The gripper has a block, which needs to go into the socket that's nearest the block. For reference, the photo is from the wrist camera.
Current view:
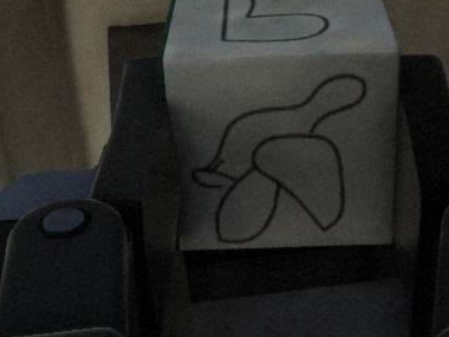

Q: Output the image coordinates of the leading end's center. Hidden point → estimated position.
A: (281, 198)

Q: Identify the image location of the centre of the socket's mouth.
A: (283, 228)

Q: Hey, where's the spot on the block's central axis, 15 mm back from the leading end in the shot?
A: (278, 110)

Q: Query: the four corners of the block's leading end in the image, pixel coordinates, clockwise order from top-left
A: (187, 157), (375, 151), (393, 245), (171, 252)

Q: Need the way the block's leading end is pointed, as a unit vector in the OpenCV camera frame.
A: [0.04, 0.87, 0.49]

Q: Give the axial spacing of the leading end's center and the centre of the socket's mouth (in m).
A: 0.0062

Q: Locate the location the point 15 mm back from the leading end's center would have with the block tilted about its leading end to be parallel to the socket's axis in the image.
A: (279, 115)

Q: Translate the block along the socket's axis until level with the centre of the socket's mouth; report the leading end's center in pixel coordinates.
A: (282, 229)

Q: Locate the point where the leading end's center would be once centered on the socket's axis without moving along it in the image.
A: (282, 196)

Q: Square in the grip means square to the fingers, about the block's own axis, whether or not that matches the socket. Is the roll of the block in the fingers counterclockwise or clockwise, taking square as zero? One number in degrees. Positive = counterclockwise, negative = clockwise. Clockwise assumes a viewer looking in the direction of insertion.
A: 0.8

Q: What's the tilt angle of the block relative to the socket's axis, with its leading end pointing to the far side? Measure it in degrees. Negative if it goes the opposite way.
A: -5.8

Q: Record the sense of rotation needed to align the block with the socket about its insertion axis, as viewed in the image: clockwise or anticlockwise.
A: anticlockwise

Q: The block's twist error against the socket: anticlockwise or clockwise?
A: The twist error is clockwise.

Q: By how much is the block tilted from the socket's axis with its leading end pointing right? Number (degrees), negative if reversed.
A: 0.6

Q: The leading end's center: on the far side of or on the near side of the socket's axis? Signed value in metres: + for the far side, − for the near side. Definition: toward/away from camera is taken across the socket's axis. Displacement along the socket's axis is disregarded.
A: -0.0004

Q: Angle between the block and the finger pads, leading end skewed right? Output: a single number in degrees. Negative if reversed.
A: 0.8
